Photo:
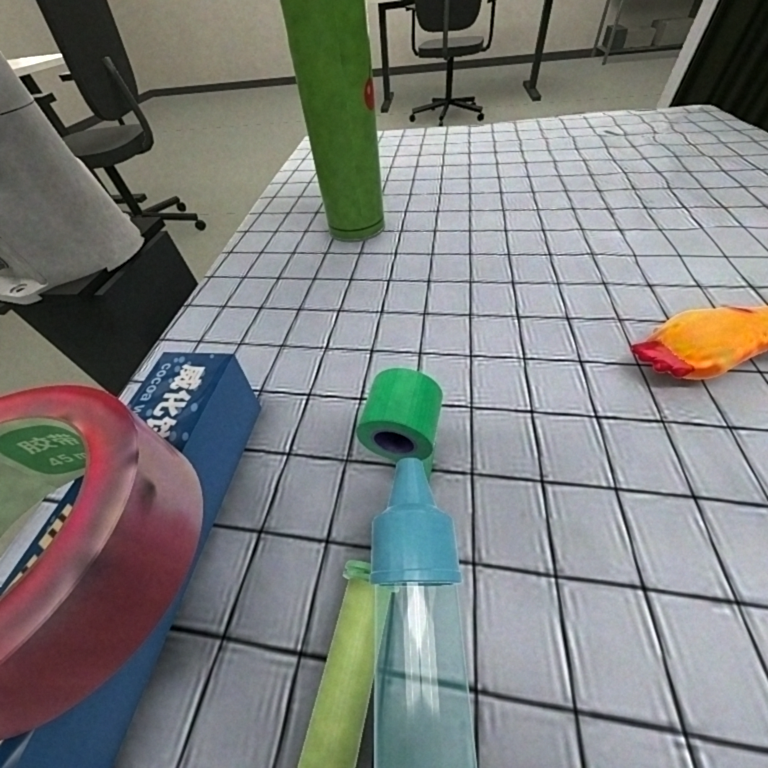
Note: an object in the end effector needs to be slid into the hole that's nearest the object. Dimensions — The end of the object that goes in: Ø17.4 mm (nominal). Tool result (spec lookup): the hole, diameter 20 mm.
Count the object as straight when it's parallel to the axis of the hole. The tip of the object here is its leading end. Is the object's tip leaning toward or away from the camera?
It's leaning toward the camera.
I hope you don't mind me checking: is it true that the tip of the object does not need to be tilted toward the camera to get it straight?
Yes
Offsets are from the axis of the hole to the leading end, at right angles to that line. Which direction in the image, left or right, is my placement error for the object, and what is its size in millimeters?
Right, 9.1 mm
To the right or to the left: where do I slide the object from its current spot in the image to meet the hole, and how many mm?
To the left, 9.1 mm
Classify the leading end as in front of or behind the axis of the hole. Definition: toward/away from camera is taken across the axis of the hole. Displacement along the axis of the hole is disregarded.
In front
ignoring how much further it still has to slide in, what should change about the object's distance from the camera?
make it farther
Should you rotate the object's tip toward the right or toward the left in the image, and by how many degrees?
Toward the right, 15°
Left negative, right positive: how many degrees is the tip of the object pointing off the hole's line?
-15°
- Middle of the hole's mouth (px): [393, 442]
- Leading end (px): [409, 461]
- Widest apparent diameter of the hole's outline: 41 px
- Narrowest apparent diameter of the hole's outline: 19 px
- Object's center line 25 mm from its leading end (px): [412, 520]
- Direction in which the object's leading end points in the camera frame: [-0.01, -0.84, 0.54]
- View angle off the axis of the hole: 62°
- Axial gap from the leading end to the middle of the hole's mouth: 1.00 cm
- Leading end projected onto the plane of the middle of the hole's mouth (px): [413, 442]
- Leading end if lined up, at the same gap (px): [388, 461]
